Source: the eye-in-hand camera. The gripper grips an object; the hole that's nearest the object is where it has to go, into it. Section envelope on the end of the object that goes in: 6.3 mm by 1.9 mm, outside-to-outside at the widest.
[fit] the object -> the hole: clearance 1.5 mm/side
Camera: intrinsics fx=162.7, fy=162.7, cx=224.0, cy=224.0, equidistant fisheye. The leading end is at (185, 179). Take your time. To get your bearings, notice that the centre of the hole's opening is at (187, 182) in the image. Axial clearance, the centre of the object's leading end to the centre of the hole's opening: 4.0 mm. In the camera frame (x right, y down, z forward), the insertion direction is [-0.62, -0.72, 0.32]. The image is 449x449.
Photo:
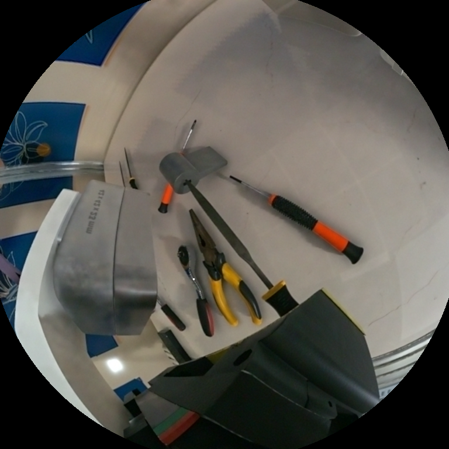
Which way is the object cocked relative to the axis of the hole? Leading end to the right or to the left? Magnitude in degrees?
Right, 2°
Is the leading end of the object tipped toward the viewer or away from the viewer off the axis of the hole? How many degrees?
Away, 7°
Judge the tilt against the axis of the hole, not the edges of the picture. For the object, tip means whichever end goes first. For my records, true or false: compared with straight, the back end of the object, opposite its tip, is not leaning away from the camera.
True
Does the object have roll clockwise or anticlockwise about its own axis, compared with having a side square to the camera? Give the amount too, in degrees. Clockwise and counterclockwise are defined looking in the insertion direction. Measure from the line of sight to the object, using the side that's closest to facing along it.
Unclear from this view: somewhere between 60° clockwise and 0°. I'd look again from closer, or from another side.
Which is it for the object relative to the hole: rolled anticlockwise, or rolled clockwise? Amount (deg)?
Hard to tell from this view: probably between 15° clockwise and 45° anticlockwise. A closer look or another angle would help.
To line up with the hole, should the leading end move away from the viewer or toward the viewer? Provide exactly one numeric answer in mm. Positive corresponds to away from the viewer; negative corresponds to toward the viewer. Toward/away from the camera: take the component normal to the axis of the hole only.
10
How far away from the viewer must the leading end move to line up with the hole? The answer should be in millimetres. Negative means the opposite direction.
10
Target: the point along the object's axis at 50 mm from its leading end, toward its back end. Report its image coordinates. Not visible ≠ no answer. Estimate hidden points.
(214, 216)
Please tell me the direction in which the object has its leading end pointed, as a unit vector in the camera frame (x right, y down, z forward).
[-0.56, -0.71, 0.43]
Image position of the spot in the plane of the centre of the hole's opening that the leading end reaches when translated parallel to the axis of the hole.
(183, 177)
